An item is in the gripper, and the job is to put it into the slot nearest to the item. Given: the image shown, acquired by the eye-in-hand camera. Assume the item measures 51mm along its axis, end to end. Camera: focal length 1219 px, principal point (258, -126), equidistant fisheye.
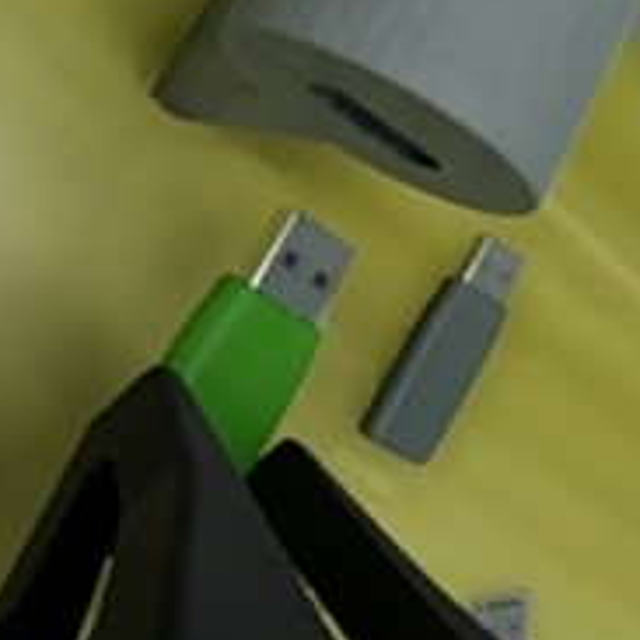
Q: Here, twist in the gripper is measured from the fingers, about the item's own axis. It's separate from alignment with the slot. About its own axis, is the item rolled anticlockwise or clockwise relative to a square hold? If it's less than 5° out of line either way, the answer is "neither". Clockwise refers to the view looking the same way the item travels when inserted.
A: clockwise

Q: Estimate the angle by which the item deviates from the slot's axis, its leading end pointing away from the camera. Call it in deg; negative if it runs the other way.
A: +1

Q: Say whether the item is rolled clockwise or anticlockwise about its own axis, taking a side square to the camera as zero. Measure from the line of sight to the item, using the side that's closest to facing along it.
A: clockwise

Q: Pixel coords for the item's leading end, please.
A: (319, 227)

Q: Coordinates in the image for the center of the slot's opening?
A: (375, 128)

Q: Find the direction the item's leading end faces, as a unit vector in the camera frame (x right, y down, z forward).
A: [0.51, -0.78, 0.37]

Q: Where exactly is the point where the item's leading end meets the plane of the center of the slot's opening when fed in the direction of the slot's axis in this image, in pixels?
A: (372, 135)

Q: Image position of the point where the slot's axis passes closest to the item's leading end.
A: (320, 222)
